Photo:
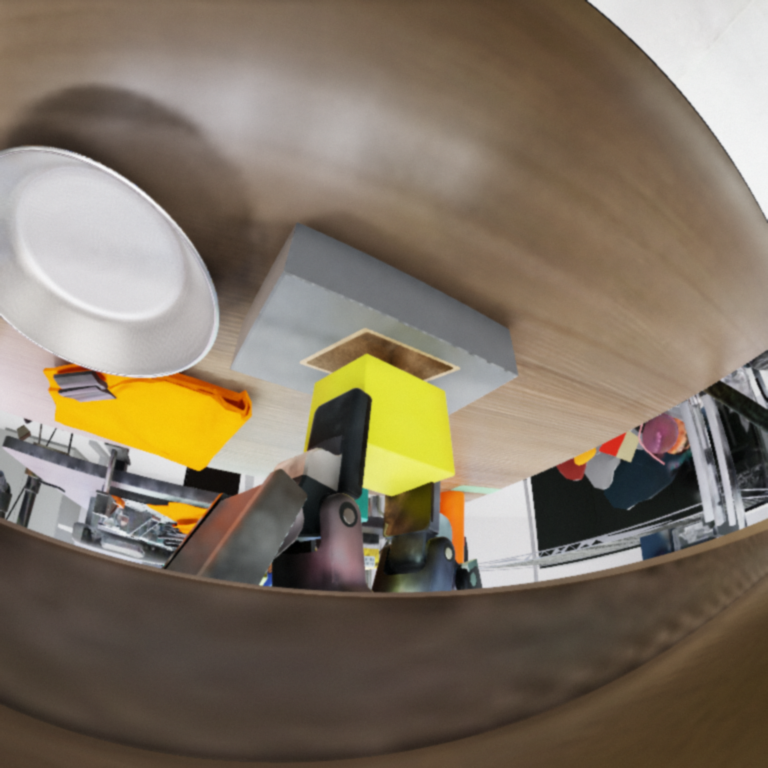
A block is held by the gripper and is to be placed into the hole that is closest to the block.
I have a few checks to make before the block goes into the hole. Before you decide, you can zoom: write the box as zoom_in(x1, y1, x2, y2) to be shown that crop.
zoom_in(290, 260, 570, 540)
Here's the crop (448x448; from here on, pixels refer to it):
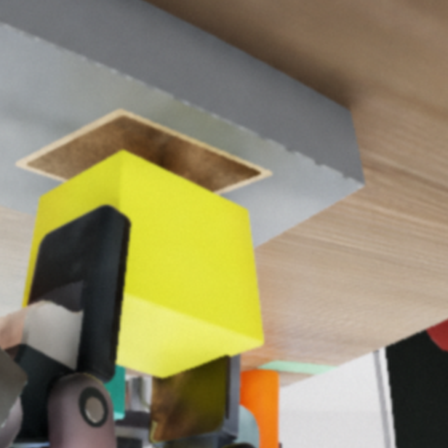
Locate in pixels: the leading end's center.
(144, 203)
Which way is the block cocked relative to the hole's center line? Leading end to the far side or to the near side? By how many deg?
12° to the far side
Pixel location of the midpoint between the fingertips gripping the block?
(142, 267)
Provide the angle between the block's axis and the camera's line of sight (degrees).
48
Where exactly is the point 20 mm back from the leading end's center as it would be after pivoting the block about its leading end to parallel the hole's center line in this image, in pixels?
(143, 274)
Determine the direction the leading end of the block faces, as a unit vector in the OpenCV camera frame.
[0.01, -0.73, 0.68]
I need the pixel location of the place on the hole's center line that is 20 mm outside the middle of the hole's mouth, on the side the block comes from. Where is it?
(143, 237)
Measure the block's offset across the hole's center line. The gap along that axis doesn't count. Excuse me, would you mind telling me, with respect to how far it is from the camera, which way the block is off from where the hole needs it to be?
Too far from the camera
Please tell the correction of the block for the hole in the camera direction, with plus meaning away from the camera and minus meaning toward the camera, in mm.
-2.4 mm
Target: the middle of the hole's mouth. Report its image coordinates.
(144, 168)
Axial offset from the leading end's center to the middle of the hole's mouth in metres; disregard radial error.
0.0090 m
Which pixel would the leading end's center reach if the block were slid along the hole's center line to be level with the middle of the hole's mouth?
(145, 173)
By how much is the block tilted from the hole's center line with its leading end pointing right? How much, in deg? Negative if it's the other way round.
0
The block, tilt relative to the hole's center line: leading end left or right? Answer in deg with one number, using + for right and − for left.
0
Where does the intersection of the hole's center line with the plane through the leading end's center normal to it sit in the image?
(143, 198)
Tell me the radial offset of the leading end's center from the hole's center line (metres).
0.0025
